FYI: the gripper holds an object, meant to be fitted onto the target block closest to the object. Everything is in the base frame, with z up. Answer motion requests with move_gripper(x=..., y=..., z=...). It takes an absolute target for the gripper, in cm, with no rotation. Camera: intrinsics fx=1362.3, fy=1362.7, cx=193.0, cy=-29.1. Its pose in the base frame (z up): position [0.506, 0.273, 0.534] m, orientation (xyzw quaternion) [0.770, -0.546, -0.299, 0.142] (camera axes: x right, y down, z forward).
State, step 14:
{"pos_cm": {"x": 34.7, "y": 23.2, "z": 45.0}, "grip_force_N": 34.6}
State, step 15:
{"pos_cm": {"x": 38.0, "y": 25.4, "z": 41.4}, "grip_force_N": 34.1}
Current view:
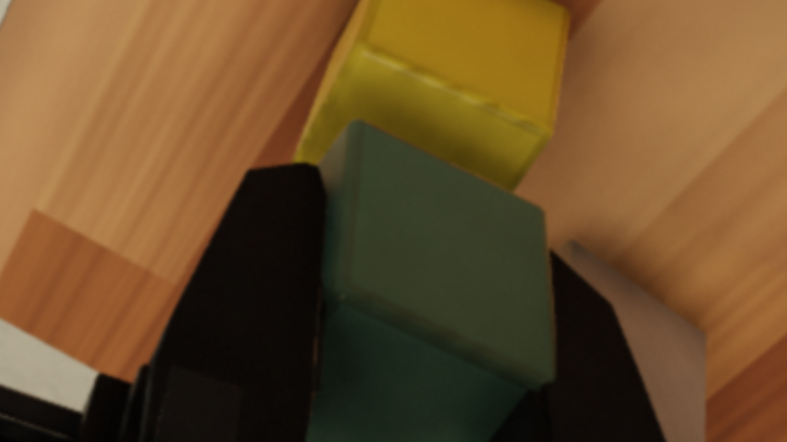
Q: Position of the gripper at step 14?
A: {"x": 34.7, "y": 23.2, "z": 45.0}
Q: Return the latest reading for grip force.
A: 34.1 N
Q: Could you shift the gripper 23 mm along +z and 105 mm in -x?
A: move_gripper(x=27.5, y=25.4, z=43.7)
